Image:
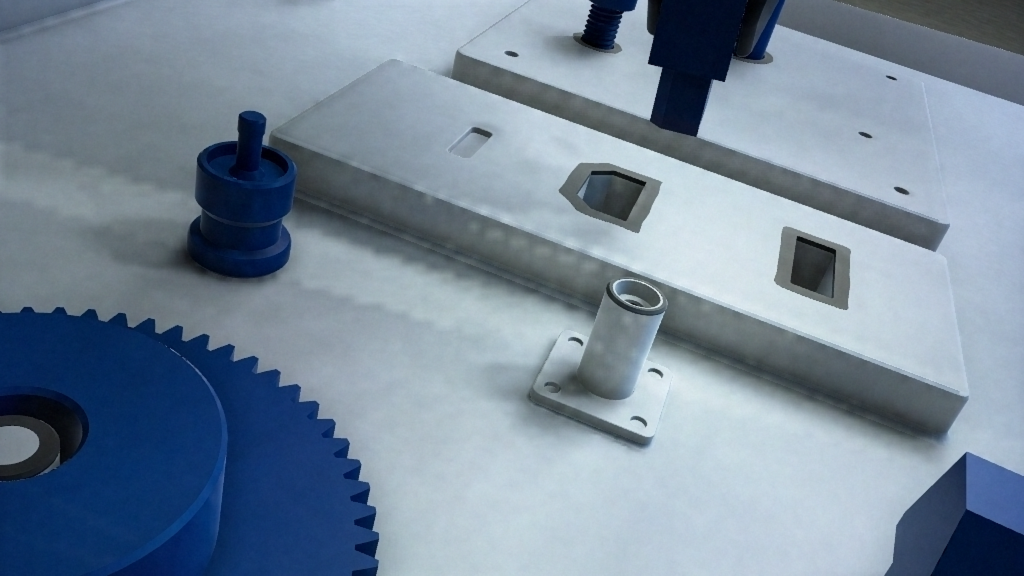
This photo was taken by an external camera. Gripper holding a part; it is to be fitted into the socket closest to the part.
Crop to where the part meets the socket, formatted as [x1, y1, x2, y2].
[440, 0, 770, 330]
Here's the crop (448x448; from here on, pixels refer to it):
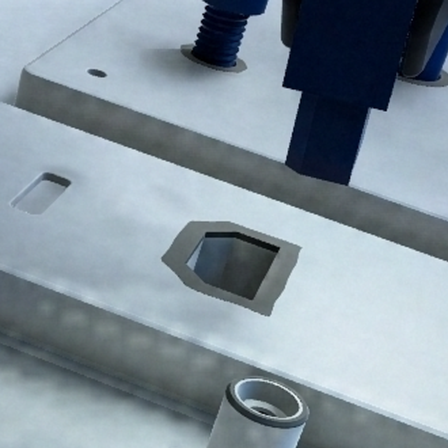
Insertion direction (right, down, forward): [-0.24, 0.82, 0.52]

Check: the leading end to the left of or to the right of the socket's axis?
Right

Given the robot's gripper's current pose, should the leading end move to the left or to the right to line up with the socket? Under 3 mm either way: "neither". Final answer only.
Left
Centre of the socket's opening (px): (232, 260)
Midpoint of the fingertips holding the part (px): (358, 38)
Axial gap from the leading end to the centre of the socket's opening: 17.1 mm
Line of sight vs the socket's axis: 65 degrees
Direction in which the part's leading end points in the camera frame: [-0.15, 0.84, 0.52]
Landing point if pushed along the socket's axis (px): (280, 275)
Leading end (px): (323, 155)
